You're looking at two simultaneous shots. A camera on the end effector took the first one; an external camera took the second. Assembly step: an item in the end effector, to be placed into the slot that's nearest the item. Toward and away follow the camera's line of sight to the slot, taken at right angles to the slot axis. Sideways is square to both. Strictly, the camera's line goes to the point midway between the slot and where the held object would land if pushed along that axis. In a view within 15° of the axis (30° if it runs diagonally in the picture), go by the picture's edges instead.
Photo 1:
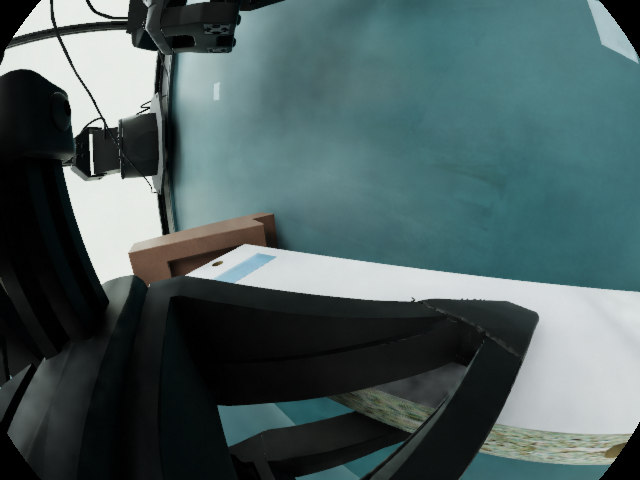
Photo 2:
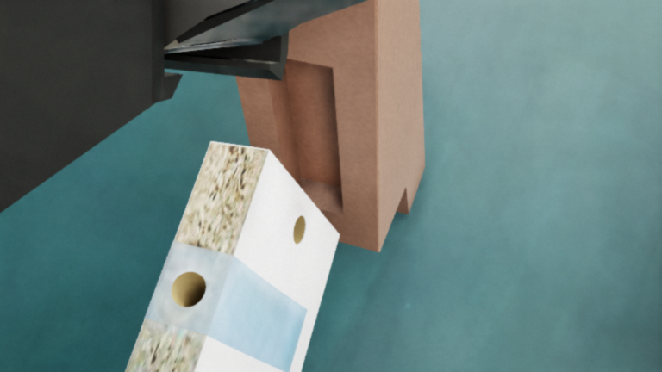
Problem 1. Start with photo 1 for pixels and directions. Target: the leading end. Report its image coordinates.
(215, 272)

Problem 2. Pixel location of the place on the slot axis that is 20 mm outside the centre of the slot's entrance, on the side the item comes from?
(214, 274)

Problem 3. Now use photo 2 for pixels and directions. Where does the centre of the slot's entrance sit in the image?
(307, 142)

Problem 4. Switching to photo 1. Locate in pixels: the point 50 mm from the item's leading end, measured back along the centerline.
(264, 291)

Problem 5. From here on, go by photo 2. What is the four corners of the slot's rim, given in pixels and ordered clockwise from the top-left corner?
(263, 53), (332, 67), (343, 215), (288, 201)

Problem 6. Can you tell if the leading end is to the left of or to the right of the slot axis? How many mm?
Right, 0.5 mm

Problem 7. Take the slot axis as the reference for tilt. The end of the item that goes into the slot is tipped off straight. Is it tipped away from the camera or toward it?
toward

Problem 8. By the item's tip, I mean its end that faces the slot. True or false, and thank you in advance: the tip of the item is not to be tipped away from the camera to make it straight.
False

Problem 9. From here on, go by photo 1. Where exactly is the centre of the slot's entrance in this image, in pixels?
(209, 264)

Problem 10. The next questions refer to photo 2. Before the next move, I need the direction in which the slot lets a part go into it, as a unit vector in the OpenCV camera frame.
[0.35, -0.72, 0.59]

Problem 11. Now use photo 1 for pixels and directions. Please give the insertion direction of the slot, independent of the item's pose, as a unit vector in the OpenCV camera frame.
[-0.54, -0.20, 0.82]

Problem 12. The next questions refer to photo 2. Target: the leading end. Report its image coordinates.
(282, 192)

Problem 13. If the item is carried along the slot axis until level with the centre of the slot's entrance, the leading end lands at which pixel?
(308, 145)

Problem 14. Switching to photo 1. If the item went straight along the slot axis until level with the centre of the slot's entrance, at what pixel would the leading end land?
(210, 264)

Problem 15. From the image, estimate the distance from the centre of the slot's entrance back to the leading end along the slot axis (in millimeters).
17.8 mm

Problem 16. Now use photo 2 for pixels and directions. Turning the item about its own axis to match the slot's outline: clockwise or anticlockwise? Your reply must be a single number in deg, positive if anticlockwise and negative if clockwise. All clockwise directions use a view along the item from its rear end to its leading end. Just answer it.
-8

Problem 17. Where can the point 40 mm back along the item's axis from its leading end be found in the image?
(233, 345)

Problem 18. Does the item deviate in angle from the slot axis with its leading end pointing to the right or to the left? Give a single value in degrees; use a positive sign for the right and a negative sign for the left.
-10

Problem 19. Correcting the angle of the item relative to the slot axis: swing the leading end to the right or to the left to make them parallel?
Right

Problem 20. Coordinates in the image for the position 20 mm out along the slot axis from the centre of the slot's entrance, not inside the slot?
(278, 196)

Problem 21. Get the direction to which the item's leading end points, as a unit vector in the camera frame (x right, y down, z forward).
[0.27, -0.90, 0.33]
